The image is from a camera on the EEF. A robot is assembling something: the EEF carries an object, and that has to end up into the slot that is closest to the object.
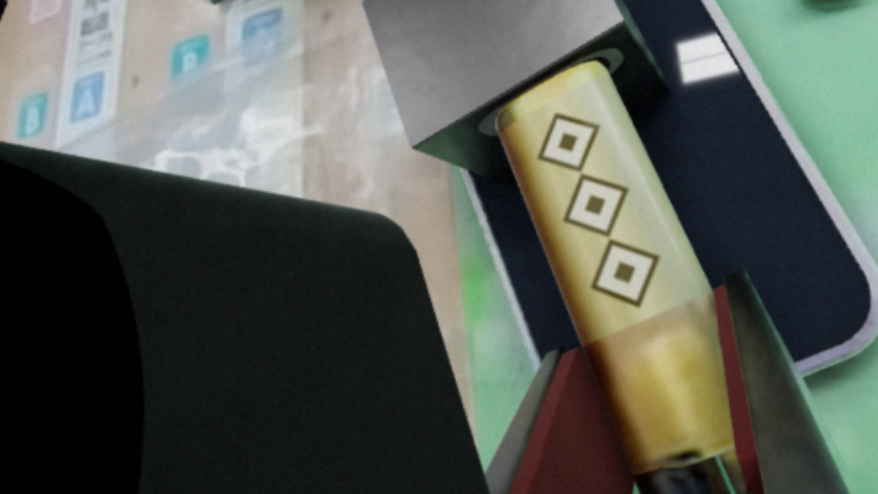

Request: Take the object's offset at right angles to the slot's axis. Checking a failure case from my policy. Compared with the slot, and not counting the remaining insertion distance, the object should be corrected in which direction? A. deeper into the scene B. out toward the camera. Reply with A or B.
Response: A
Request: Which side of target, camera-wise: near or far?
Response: Near.
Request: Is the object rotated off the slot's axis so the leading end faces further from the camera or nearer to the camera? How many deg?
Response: nearer, 2.3 deg
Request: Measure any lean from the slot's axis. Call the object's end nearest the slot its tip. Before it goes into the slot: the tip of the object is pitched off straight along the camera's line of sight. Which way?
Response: Toward the lens
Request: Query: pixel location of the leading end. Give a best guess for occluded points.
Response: [546, 90]
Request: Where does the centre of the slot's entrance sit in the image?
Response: [550, 94]
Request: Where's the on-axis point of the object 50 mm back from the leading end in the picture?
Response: [656, 342]
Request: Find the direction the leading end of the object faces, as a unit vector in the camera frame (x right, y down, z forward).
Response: [-0.37, -0.88, 0.32]
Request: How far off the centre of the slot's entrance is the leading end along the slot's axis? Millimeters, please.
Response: 1.7 mm
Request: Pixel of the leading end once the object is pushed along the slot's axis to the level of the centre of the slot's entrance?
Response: [543, 83]
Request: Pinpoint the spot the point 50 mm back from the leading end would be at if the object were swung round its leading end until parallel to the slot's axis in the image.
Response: [658, 341]
